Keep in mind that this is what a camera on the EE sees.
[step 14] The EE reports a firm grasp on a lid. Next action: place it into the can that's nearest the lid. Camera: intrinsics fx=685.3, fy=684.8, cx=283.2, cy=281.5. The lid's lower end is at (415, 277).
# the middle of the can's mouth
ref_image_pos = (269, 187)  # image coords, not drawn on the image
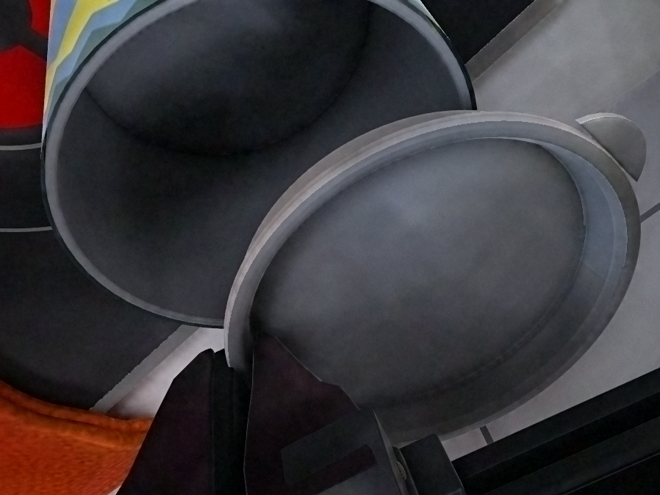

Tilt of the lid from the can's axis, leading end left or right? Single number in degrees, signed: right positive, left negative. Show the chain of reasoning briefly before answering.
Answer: Leading end at (415, 277)
10 mm back along its center line: (439, 318)
If it were straight, that would be at (436, 324)
The difference has a component of 4.3 px right
At about 6.74 px/mm, that's 4.3 / 6.74 = 0.6 mm
Its rear end leans asin(0.6 / 10) = 3° that way, so its leading end points left
Answer: -3

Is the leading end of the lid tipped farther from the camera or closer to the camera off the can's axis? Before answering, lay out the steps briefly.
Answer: Leading end at (415, 277)
10 mm back along its center line: (439, 318)
If it were straight, that would be at (436, 324)
The difference has a component of 4.2 px closer to the camera
At about 3.82 px/mm, that's 4.2 / 3.82 = 1.1 mm
Its rear end leans asin(1.1 / 10) = 6° that way, so its leading end points farther from the camera
Answer: Farther

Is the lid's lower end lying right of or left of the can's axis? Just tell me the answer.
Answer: Right

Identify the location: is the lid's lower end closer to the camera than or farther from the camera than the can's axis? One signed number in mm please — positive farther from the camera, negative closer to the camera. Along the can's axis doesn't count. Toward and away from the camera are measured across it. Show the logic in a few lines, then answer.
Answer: Leading end at (415, 277), can at (269, 187)
Gap along the axis ≈ 7.0 mm
Pushed straight in, it lands at (401, 247)
Its miss has a component of 103.7 px farther from the camera
Scale that way ≈ 4.54 px/mm
Offset = 103.7 / 4.54 = 22.8 mm
Answer: 22.8
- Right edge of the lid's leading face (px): (585, 204)
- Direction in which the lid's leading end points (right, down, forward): [-0.22, -0.62, 0.75]
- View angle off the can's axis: 40°
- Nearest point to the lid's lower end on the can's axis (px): (278, 219)
